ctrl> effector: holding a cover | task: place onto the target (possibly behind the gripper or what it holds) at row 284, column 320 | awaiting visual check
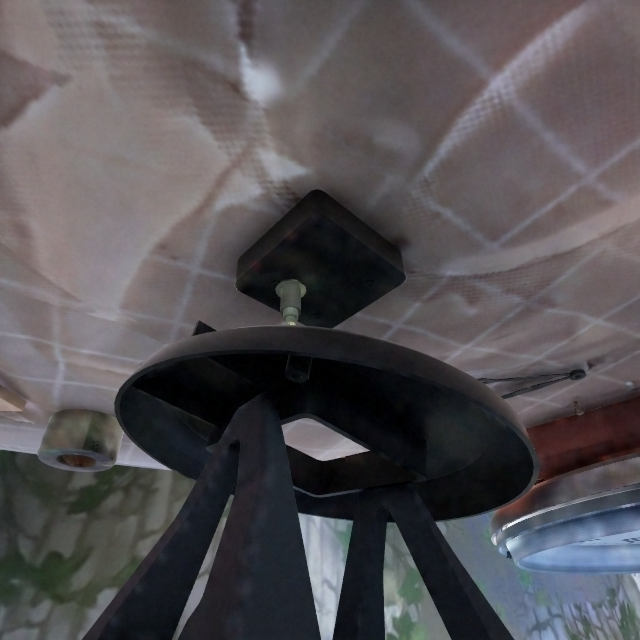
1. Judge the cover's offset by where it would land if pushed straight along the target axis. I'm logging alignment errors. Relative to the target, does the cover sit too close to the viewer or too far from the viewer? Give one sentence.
It sits too far from the viewer.
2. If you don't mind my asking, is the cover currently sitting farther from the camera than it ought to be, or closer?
farther
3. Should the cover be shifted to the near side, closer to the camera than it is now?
Yes
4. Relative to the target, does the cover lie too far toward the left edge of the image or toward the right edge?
It lies too far toward the left edge.
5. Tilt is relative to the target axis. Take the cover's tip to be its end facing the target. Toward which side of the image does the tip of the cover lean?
Right
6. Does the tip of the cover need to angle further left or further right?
Further left
